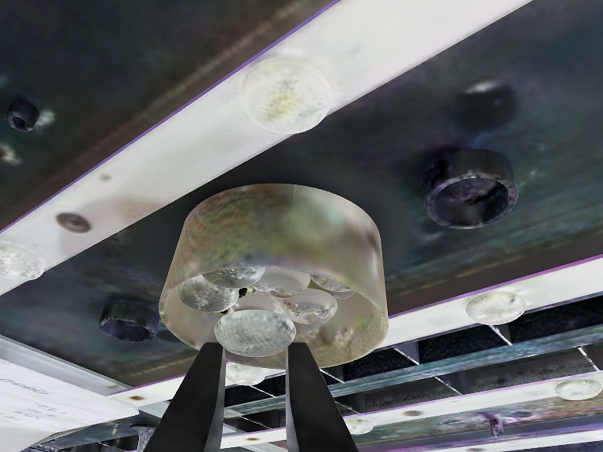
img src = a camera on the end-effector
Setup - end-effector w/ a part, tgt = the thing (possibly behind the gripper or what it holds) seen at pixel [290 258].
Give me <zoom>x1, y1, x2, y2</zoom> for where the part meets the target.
<zoom>170, 140, 410, 380</zoom>
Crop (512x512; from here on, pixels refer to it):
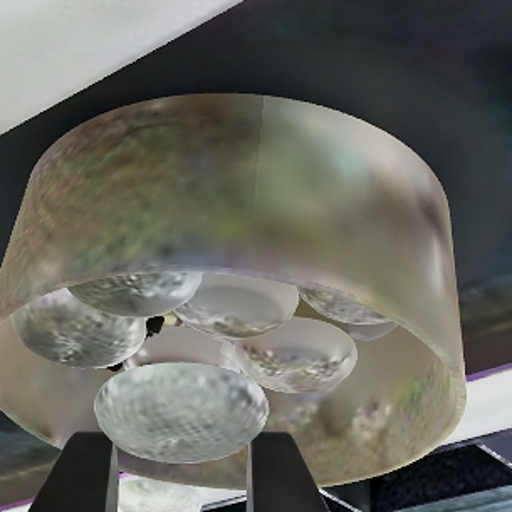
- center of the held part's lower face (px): [182, 400]
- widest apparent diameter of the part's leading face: 173 px
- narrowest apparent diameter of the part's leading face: 75 px
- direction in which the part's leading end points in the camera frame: [-0.02, -0.81, 0.59]
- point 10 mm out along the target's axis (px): [249, 335]
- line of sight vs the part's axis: 65°
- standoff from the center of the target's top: 19.9 mm
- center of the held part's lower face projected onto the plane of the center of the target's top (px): [205, 221]

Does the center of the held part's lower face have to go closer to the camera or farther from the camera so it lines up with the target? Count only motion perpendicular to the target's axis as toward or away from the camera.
farther

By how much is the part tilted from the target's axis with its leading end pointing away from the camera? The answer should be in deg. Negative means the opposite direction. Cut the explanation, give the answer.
0
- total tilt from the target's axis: 5°
